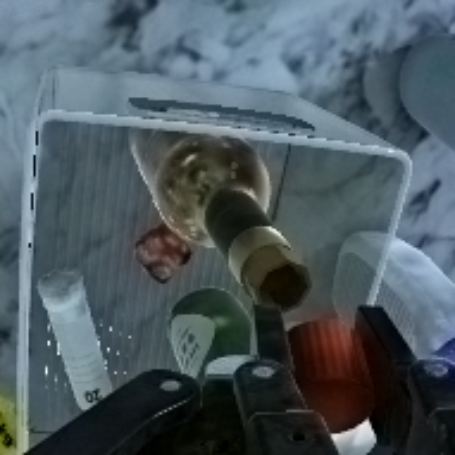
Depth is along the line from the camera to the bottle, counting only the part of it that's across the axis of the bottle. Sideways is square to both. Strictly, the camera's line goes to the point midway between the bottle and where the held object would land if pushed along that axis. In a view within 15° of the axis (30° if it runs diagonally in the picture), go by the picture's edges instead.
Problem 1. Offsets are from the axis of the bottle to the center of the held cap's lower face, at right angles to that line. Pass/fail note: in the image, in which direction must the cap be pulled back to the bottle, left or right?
Right
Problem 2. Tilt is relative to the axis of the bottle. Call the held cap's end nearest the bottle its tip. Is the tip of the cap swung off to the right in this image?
Yes.
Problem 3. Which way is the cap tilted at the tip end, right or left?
Right
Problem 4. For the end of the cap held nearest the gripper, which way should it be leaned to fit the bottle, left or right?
right
